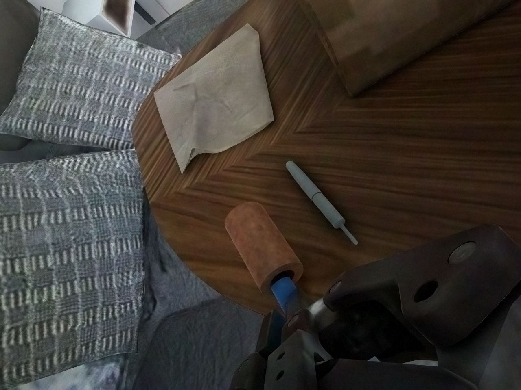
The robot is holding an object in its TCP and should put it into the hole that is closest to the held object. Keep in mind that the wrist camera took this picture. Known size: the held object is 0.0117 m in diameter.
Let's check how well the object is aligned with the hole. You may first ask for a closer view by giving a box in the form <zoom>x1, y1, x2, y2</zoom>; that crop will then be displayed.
<zoom>230, 230, 330, 330</zoom>
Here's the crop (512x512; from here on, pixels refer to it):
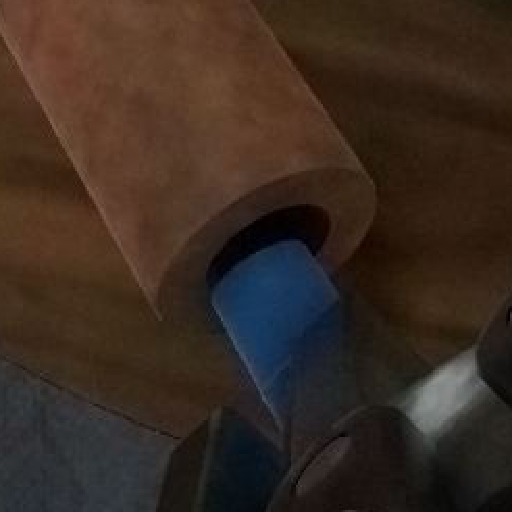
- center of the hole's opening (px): (268, 253)
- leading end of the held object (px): (258, 272)
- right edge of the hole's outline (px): (328, 214)
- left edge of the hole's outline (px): (207, 291)
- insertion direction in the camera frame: [-0.44, -0.63, 0.64]
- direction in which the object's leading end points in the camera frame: [-0.47, -0.69, 0.55]
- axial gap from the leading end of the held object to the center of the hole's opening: 1.2 mm
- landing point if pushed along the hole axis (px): (252, 263)

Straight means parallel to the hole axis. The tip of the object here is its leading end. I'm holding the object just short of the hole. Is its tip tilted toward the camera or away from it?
Toward the camera.

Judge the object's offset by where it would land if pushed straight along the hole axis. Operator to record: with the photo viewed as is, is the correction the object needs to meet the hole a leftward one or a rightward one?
Rightward
